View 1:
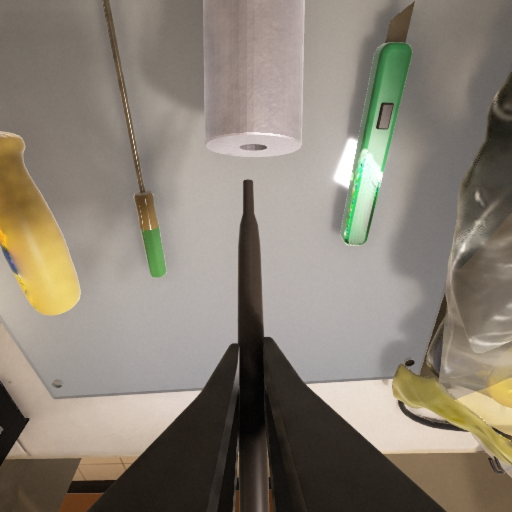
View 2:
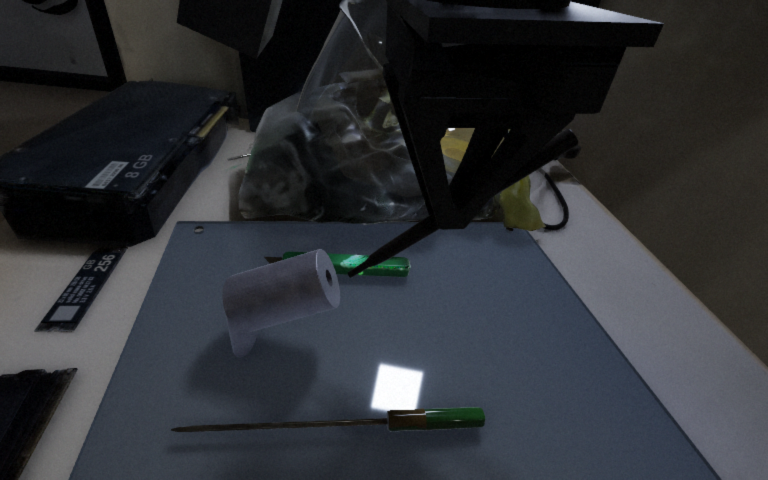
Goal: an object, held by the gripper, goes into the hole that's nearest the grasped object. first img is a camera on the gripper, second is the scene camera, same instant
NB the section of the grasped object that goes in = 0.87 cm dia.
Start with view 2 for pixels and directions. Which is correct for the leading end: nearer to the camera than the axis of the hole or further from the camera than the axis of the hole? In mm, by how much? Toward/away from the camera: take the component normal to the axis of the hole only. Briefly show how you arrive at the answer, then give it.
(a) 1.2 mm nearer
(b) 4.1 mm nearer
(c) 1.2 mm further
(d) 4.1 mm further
View 2: leading end at (349, 275), hole at (329, 278)
View 1: leading end at (248, 181), hole at (253, 147)
Let g be the gap along the axis, d the offset away from view 2's camera, and s the offset downward in view 2
s ≈ 1.6 mm
In view 2 it looks 11.9 mm out along the axis: 0.96 g + 0.28 d = 11.9
In view 1 it looks -2.0 mm across the axis (right is positive): 0.73 d - 0.69 s = -2.0
Solving: g = 12.8 mm, d = -1.2 mm
Answer: a
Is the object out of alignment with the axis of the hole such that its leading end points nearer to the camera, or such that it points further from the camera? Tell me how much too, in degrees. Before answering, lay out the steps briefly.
If it were straight, the object would be seen about 77° from end-on
It's seen about 65° from end-on
Its back end leans 77 - 65 = 12° nearer to the camera, so its leading end points further from the camera
Answer: 12° further
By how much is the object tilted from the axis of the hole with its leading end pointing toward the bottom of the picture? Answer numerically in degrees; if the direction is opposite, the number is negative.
+14
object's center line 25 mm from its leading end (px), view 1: (249, 244)
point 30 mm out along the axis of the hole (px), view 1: (253, 226)
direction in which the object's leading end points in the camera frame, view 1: [-0.02, -0.98, 0.21]
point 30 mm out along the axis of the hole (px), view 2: (376, 264)
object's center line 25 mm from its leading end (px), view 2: (383, 253)
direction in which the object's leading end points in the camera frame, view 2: [-0.81, 0.51, 0.29]
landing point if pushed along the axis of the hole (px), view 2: (329, 280)
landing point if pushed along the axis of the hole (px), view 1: (248, 147)
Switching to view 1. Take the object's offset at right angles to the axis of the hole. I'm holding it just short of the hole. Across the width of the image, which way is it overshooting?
To the left.
